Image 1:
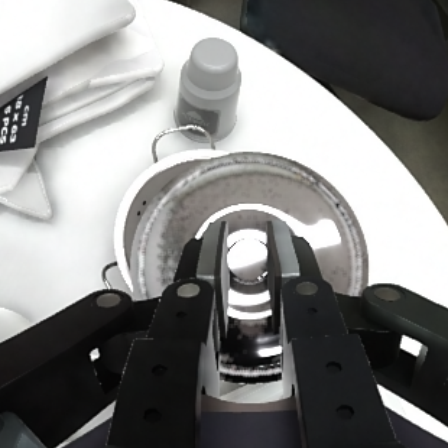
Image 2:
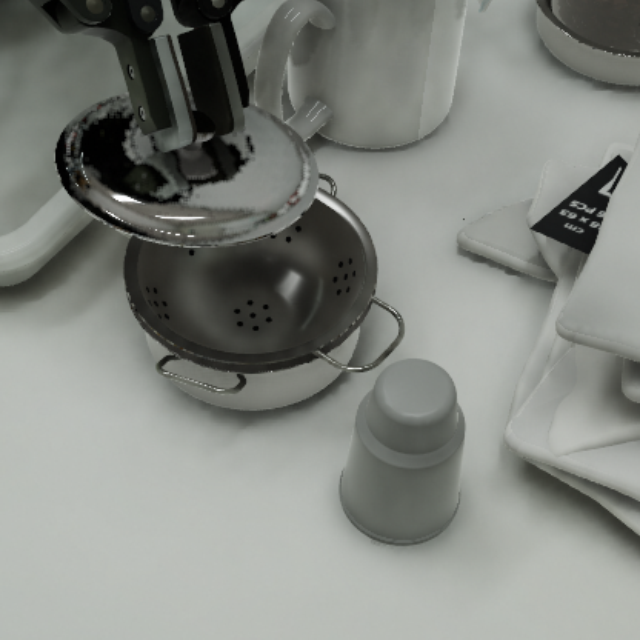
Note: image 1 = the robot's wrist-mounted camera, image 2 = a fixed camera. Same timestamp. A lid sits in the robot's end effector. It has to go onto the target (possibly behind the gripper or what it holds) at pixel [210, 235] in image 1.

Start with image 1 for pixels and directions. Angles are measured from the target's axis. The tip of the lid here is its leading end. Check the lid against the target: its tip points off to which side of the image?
Right
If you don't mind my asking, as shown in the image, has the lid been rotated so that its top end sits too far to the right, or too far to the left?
Its top end sits 10° too far to the left.
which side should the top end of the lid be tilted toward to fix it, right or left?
right
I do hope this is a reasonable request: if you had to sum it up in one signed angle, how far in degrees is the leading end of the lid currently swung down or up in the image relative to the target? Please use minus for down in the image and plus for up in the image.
+4°
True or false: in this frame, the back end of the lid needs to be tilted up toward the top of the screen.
True
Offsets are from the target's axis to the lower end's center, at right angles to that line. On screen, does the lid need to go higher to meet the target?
Yes
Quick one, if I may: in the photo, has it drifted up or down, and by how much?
Down, 20.7 mm
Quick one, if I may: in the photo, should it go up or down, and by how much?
Up, 20.7 mm
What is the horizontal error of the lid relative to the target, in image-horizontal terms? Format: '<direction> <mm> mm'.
right 13.7 mm
